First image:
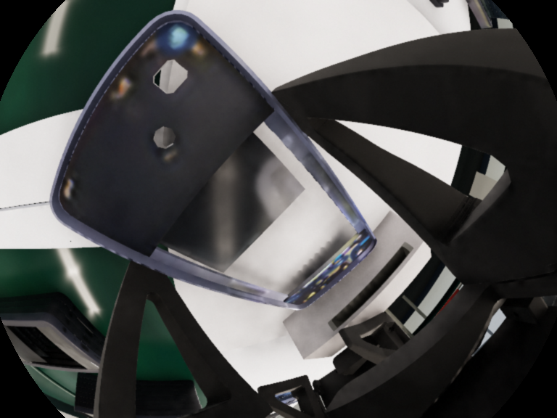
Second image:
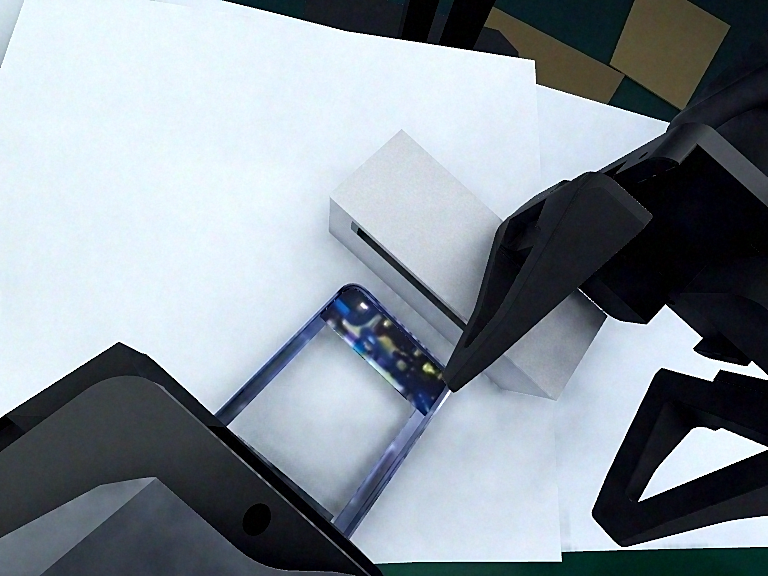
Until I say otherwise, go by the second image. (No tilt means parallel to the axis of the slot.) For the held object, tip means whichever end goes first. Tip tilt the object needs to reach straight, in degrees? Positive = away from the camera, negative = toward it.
-5°
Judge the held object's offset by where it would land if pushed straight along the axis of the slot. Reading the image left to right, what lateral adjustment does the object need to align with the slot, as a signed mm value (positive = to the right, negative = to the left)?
-8.1 mm
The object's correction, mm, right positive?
-8.1 mm
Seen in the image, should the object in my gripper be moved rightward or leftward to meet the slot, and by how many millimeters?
Leftward, 8.1 mm
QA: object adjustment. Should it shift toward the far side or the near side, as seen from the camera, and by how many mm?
Near side, 21.3 mm
